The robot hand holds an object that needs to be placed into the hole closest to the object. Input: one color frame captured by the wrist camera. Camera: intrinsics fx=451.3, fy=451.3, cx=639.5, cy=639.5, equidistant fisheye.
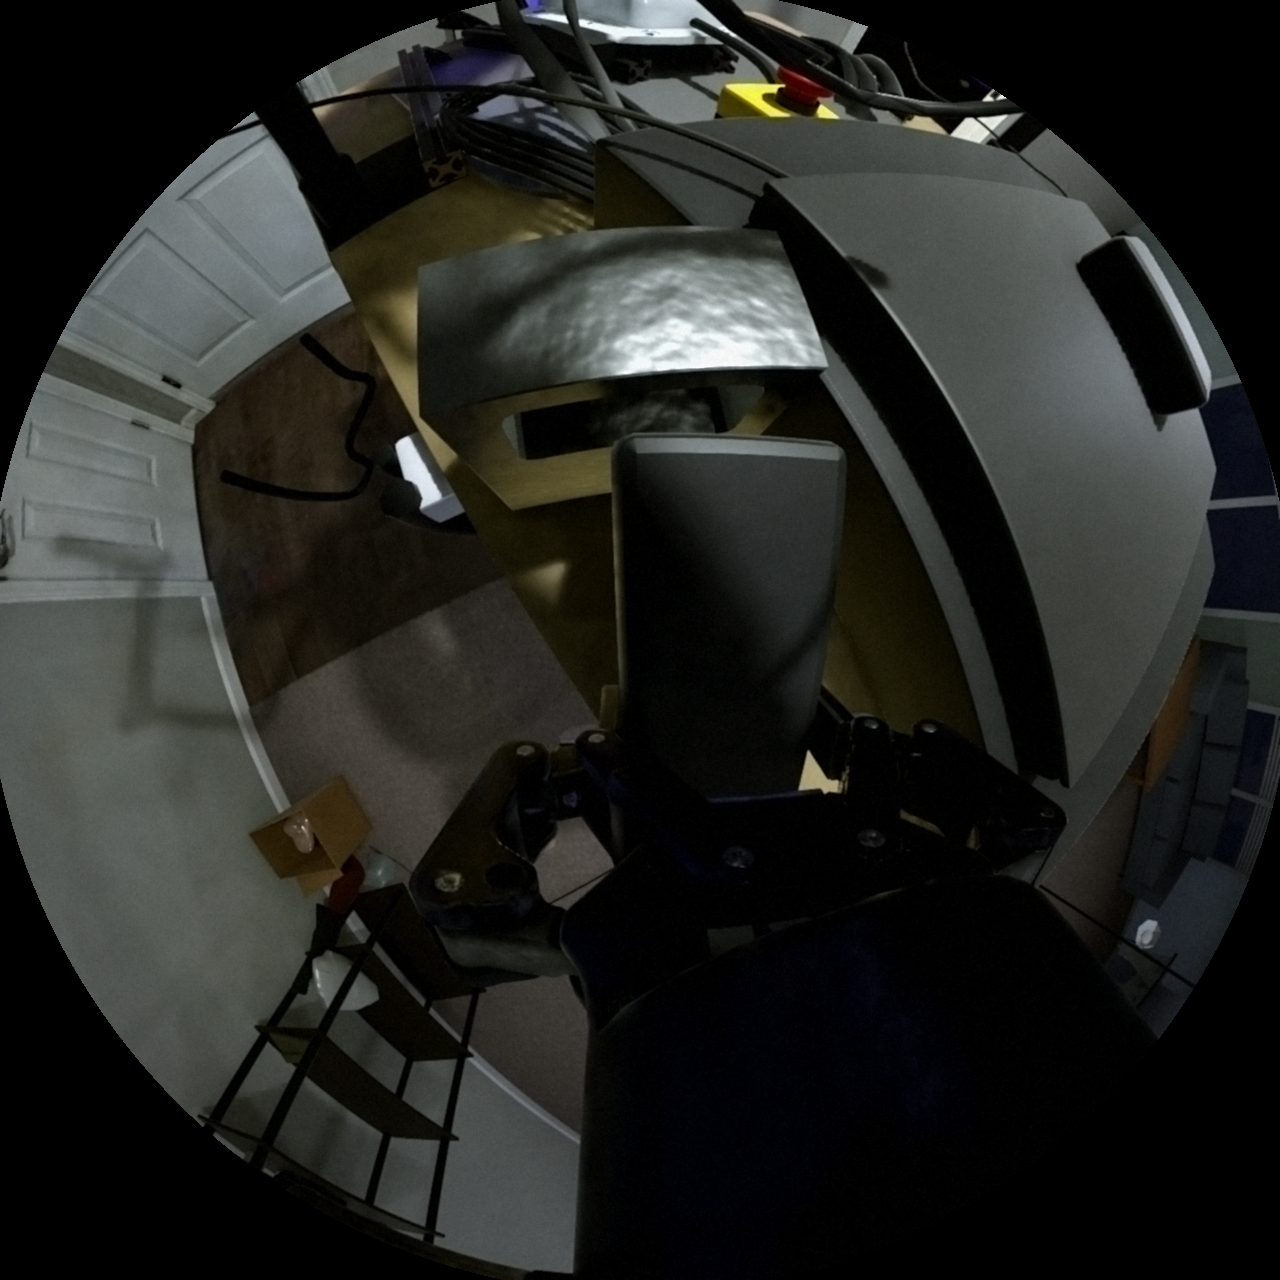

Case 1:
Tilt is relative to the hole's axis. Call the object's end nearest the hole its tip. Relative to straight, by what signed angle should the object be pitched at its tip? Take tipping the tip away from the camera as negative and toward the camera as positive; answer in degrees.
-17°
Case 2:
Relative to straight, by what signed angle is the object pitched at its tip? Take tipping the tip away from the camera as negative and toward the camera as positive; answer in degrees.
+17°
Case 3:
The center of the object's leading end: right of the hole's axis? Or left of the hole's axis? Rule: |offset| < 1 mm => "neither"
Right
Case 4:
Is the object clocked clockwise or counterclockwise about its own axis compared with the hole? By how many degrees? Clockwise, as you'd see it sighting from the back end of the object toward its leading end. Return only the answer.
Counterclockwise, 1 degree
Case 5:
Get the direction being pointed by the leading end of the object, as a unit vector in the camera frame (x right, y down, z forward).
[-0.02, -0.91, -0.41]
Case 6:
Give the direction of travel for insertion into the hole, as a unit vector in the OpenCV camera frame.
[-0.17, -0.98, -0.10]
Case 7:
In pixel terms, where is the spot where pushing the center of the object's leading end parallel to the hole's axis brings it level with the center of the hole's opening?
(720, 410)
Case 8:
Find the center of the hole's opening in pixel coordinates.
(633, 422)
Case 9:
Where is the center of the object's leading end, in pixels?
(725, 435)
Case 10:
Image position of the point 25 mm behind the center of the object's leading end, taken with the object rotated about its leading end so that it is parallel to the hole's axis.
(743, 518)
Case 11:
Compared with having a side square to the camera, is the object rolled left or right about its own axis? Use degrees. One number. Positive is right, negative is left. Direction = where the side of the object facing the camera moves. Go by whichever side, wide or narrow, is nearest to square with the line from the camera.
16
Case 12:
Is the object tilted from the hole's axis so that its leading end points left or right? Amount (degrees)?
Right, 11 degrees
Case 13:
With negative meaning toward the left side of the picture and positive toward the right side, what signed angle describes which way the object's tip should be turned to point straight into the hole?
-11°
